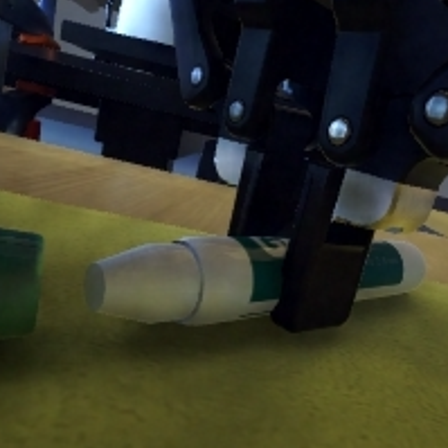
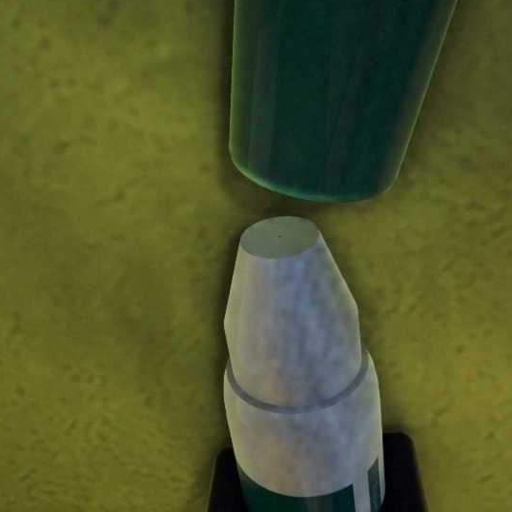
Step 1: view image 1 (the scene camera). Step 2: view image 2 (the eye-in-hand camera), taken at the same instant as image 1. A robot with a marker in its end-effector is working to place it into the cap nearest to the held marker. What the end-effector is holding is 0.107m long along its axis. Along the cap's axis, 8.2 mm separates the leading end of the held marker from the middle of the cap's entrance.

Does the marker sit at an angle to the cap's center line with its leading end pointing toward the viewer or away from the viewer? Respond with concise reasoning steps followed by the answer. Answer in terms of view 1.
Leading end at (94, 286)
50 mm back along its center line: (293, 274)
If it were straight, that would be at (329, 293)
The difference has a component of 30.5 px away from the viewer
At about 2.54 px/mm, that's 30.5 / 2.54 = 12.0 mm
Its tail end leans asin(12.0 / 50) = 14° that way, so its leading end points toward the viewer
Final answer: Toward
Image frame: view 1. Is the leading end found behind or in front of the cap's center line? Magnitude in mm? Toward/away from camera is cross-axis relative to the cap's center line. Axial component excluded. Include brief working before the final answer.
View 1: leading end at (94, 286), cap at (37, 284)
View 2: leading end at (279, 236), cap at (312, 162)
Let g be the gap along the axis, d the offset away from view 1's camera, and s the offset downward in view 1
s ≈ 0.2 mm
In view 1 it looks 8.3 mm out along the axis: 1.0 g - 0.07 d = 8.3
In view 2 it looks -1.9 mm across the axis (right is positive): 0.88 d - 0.48 s = -1.9
Solving: g = 8.2 mm, d = -2.0 mm
Final answer: In front, 2.0 mm
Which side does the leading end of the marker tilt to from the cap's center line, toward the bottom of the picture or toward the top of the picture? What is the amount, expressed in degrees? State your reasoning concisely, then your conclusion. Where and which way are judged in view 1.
Leading end at (94, 286)
50 mm back along its center line: (293, 274)
If it were straight, that would be at (329, 293)
The difference has a component of 18.7 px toward the top of the picture
At about 4.25 px/mm, that's 18.7 / 4.25 = 4.4 mm
Its tail end leans asin(4.4 / 50) = 5° that way, so its leading end points toward the bottom of the picture
Final answer: Down, 5 degrees
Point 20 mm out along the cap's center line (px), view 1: (160, 287)
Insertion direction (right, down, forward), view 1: [-0.84, -0.10, -0.53]
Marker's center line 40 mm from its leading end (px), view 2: (315, 500)
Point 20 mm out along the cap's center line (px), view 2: (282, 327)
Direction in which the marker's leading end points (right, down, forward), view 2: [-0.14, -0.87, -0.48]
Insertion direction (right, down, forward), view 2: [0.12, -0.87, -0.48]
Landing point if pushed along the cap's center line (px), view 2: (291, 162)
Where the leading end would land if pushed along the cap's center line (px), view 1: (37, 285)
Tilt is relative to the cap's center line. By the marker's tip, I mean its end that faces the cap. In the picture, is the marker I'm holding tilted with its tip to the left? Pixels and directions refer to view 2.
Yes
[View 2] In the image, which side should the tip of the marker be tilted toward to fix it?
Right
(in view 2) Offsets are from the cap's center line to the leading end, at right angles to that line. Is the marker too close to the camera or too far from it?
Too close
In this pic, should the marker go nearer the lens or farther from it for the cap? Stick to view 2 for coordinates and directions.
Farther
